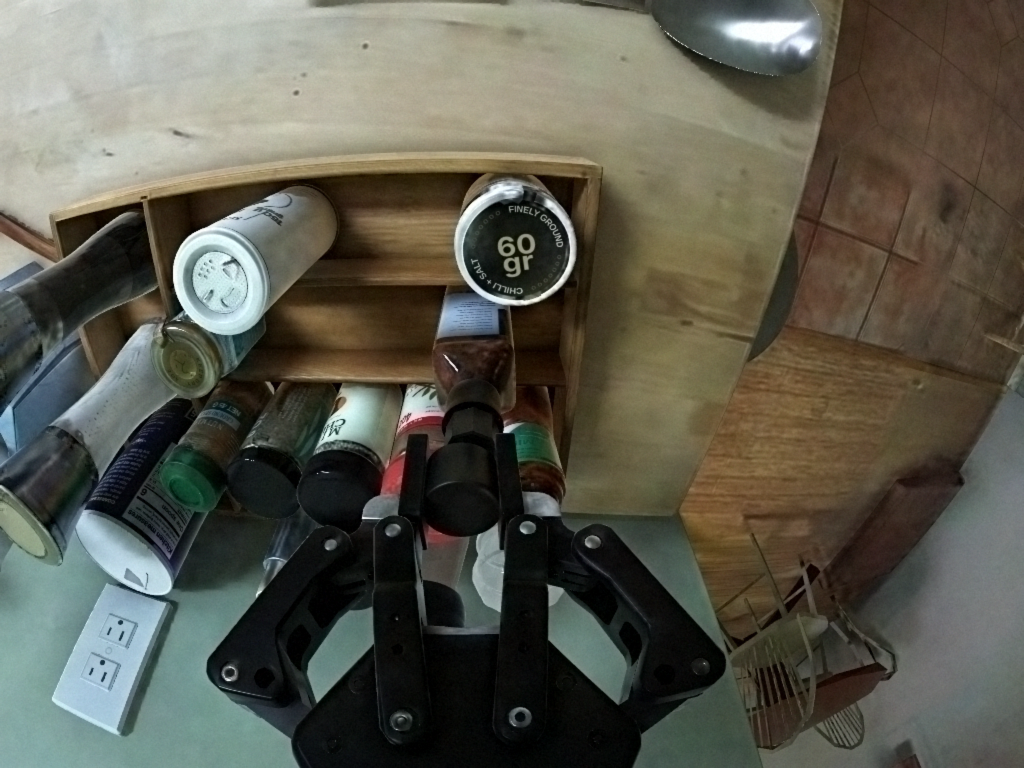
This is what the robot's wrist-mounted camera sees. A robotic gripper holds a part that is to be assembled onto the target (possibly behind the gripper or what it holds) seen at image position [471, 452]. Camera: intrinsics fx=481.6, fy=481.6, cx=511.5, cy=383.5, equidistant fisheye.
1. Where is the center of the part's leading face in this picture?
(461, 471)
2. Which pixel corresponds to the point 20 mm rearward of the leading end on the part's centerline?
(461, 510)
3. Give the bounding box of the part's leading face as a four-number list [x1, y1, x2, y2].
[425, 442, 497, 497]
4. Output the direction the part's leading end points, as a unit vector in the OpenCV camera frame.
[-0.08, -0.51, 0.86]
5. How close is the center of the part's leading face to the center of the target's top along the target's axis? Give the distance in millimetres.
15.0 mm
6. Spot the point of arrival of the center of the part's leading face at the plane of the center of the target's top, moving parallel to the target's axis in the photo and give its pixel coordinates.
(463, 444)
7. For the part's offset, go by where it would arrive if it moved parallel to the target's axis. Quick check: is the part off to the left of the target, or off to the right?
It's off to the left.
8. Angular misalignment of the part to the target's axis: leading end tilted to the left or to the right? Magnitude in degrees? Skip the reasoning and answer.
left, 2.0 deg
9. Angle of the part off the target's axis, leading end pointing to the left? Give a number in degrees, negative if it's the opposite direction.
2.0
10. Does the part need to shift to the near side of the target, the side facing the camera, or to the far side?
far
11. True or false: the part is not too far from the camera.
True
